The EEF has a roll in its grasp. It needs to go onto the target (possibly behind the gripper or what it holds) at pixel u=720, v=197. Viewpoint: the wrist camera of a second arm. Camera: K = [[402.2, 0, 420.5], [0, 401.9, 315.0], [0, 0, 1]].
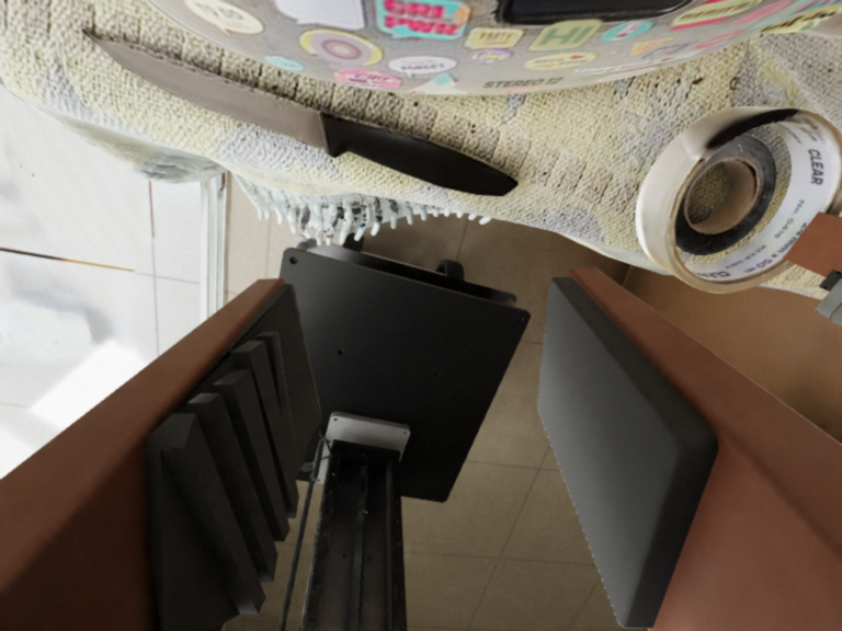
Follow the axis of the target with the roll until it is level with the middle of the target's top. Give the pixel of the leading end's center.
(702, 193)
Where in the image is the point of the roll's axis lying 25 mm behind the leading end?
(752, 207)
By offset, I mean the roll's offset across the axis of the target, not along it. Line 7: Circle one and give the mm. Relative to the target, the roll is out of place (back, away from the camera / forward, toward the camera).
Forward, toward the camera, 13 mm
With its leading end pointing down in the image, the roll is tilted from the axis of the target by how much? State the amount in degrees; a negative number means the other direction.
-3
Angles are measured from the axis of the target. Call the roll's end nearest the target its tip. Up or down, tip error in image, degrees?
Up 3°
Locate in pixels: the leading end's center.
(717, 196)
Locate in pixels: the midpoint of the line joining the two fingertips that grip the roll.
(817, 241)
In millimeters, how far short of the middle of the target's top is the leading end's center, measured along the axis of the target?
12 mm
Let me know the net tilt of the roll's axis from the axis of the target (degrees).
3°
